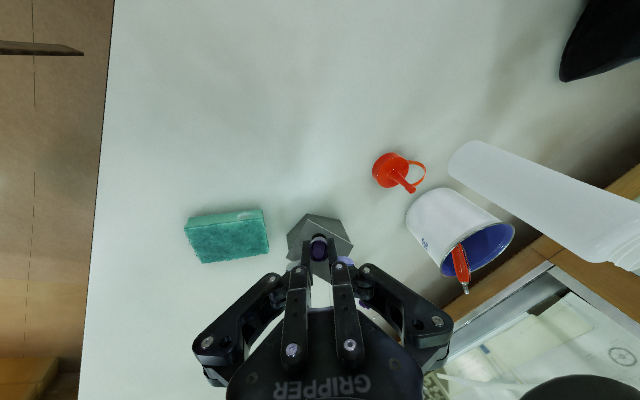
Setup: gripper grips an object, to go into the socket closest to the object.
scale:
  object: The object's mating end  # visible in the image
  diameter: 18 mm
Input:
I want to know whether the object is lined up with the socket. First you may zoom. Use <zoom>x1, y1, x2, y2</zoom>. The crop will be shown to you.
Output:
<zoom>260, 200, 360, 300</zoom>
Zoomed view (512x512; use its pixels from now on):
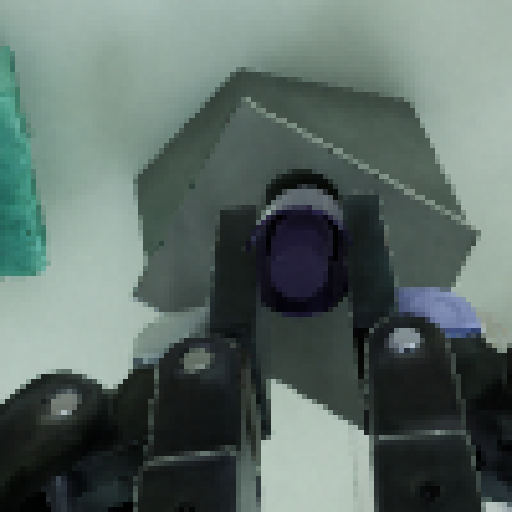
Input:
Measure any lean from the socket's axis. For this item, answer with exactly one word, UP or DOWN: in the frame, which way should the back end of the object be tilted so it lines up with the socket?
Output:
UP
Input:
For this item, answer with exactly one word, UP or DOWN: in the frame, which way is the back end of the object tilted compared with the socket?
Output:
DOWN
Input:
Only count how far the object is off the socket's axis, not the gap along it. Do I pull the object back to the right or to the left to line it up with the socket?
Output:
left
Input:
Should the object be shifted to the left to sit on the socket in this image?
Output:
Yes
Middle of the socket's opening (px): (301, 212)
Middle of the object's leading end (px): (305, 227)
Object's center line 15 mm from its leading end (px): (301, 249)
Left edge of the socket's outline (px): (258, 212)
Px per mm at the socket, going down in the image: 4.6
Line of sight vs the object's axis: 15°
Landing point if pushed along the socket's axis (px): (310, 208)
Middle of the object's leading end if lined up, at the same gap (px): (294, 232)
